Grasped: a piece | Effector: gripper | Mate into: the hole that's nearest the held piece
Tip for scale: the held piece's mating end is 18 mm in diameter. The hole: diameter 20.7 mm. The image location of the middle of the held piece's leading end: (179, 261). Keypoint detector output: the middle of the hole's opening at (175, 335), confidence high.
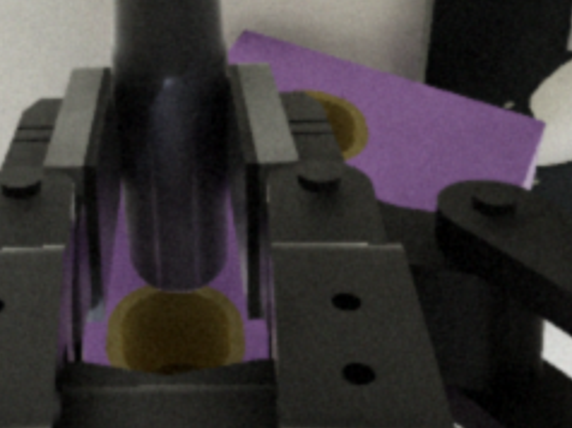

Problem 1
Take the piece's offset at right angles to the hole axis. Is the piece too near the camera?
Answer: No
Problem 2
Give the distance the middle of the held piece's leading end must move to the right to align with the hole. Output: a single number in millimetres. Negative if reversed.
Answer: -1
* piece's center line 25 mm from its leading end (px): (174, 157)
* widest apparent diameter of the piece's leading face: 91 px
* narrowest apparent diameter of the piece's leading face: 72 px
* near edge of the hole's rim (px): (177, 388)
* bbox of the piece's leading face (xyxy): [133, 226, 224, 298]
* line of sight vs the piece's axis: 40.4°
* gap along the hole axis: 14 mm
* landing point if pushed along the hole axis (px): (181, 311)
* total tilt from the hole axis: 0.5°
